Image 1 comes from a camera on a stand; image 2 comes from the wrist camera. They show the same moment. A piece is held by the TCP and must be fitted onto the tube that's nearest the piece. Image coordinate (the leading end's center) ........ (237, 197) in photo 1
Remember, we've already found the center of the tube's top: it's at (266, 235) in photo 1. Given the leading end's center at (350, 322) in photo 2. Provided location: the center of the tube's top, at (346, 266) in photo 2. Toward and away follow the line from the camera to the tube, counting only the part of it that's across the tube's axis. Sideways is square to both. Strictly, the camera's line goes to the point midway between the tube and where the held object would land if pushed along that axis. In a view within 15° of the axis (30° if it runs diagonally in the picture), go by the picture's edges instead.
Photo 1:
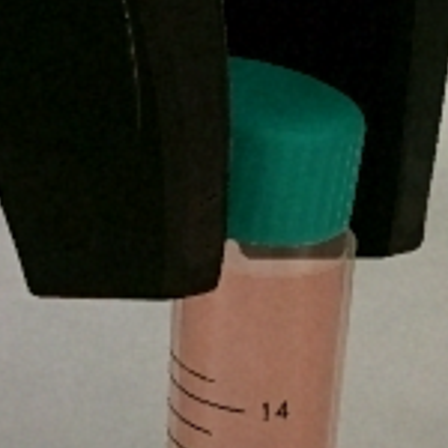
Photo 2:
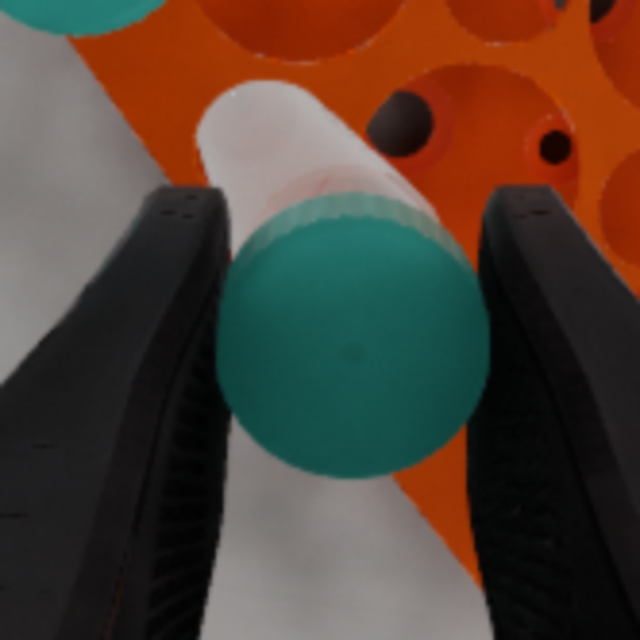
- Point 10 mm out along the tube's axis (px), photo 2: (364, 298)
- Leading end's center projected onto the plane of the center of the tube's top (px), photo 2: (346, 314)
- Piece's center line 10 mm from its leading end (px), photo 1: (258, 99)
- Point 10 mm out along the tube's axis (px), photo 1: (273, 137)
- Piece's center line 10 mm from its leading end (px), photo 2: (353, 351)
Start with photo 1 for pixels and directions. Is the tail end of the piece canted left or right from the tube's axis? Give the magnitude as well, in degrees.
Right, 7°
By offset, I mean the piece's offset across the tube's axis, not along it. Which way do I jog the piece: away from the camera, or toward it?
toward
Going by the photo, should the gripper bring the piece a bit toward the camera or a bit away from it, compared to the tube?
A bit toward the camera, 2.8 mm.
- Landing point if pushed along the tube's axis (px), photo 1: (236, 220)
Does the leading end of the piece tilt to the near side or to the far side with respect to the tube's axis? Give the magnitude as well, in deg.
Near side, 2°
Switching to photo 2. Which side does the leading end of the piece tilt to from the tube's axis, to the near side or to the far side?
Far side
